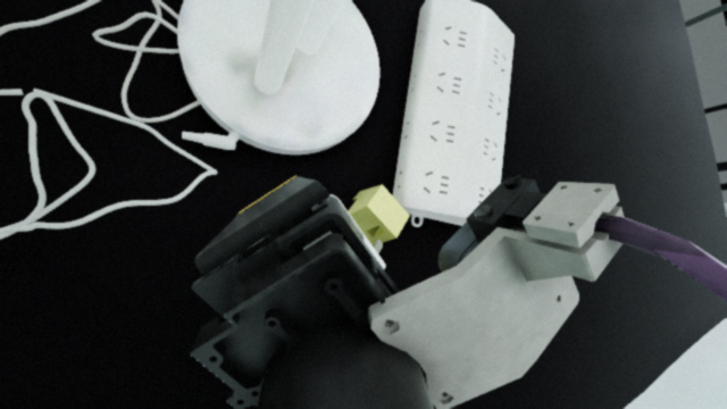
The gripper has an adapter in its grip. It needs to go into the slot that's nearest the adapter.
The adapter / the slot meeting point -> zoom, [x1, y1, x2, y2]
[320, 180, 440, 300]
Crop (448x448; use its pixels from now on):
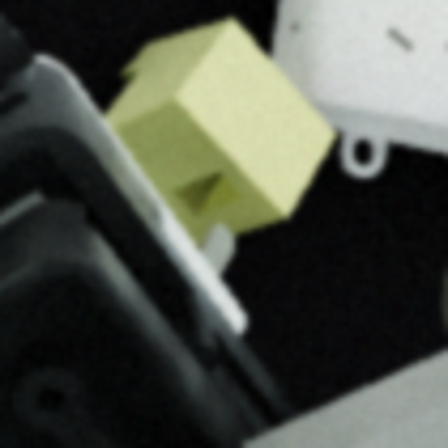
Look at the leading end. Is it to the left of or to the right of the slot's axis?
Right
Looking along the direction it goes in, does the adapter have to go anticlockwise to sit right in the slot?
Yes
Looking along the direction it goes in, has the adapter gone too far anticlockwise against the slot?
No
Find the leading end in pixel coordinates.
x=200, y=236
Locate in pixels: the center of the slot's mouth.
x=207, y=194
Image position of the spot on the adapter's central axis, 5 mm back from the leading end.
x=189, y=254
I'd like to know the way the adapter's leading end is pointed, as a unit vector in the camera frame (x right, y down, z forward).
[0.41, -0.61, 0.68]
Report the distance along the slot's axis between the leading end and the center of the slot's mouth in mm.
9.3 mm
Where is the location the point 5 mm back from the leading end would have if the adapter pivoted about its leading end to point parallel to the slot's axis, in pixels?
x=188, y=254
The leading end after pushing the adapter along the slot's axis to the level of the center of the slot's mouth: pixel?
x=221, y=203
